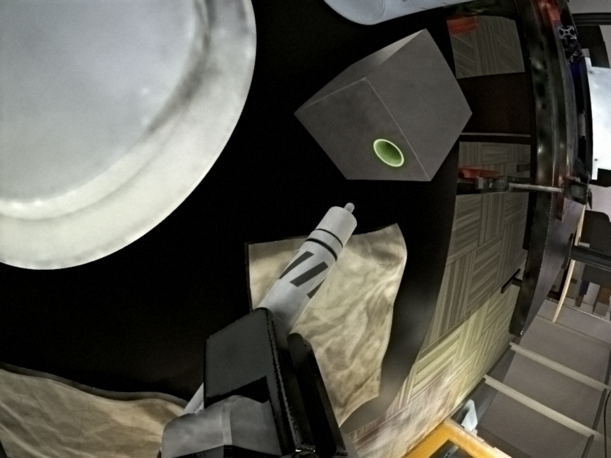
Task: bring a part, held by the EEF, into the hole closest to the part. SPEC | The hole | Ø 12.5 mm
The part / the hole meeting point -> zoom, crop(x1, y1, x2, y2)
crop(240, 130, 480, 370)
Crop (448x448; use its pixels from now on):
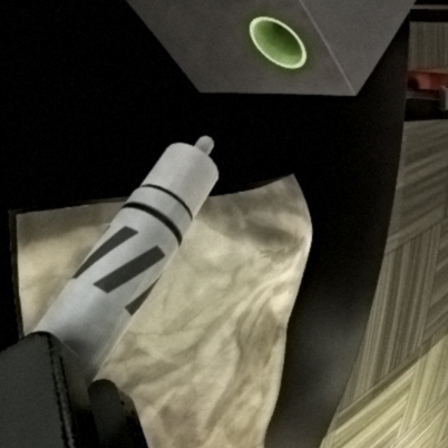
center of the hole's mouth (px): [277, 43]
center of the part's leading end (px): [209, 138]
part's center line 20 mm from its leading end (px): [157, 216]
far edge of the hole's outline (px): [267, 55]
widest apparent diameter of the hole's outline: 58 px
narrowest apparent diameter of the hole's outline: 32 px
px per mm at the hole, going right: 4.7
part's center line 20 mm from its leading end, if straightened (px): [143, 217]
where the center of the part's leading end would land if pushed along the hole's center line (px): [284, 46]
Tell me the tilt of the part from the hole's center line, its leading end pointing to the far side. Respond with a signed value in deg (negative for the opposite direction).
16
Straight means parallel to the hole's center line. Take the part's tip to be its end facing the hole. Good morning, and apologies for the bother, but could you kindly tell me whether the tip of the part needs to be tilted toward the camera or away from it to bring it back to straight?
Toward
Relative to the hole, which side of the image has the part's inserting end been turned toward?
Left
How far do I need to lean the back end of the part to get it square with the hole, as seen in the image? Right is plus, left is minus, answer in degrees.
-5°
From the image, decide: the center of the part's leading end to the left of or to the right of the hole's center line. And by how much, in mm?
1.6 mm right
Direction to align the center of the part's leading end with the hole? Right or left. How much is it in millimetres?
1.6 mm left
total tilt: 17 degrees
